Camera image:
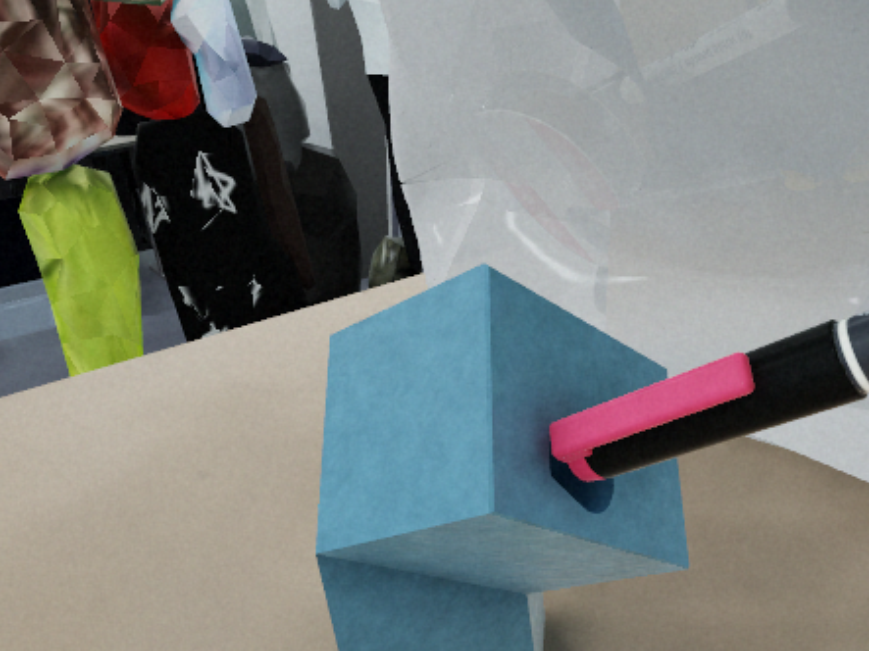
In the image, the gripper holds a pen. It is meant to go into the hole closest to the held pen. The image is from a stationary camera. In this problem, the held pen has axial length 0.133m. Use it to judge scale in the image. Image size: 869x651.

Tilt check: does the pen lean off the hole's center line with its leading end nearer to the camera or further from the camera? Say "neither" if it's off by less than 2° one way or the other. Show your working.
Leading end at [573, 450]
30 mm back along its center line: [744, 390]
If it were straight, that would be at [746, 403]
The difference has a component of 1.8 px further from the camera
At about 2.66 px/mm, that's 1.8 / 2.66 = 0.7 mm
Its rear end leans asin(0.7 / 30) = 1° that way, so its leading end points nearer to the camera
=> neither
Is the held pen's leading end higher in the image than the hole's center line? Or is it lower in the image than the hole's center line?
Higher
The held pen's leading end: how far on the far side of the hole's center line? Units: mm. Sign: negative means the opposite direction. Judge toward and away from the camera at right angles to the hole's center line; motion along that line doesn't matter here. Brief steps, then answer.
Leading end at [573, 450], hole at [582, 465]
Gap along the axis ≈ 2.3 mm
Pushed straight in, it lands at [561, 453]
Its miss has a component of 16.9 px nearer to the camera
Scale that way ≈ 3.28 px/mm
Offset = 16.9 / 3.28 = 5.2 mm
=> -5.2
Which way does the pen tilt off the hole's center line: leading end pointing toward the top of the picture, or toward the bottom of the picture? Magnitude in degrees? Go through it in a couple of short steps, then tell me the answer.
Leading end at [573, 450]
30 mm back along its center line: [744, 390]
If it were straight, that would be at [746, 403]
The difference has a component of 13.5 px toward the top of the picture
At about 7.11 px/mm, that's 13.5 / 7.11 = 1.9 mm
Its rear end leans asin(1.9 / 30) = 4° that way, so its leading end points toward the bottom of the picture
=> 4° down
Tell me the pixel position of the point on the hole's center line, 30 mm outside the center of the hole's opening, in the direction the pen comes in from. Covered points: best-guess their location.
[750, 422]
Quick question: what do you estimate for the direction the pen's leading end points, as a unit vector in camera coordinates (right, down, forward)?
[-0.74, 0.34, 0.58]
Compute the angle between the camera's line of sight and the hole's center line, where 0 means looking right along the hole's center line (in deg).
58
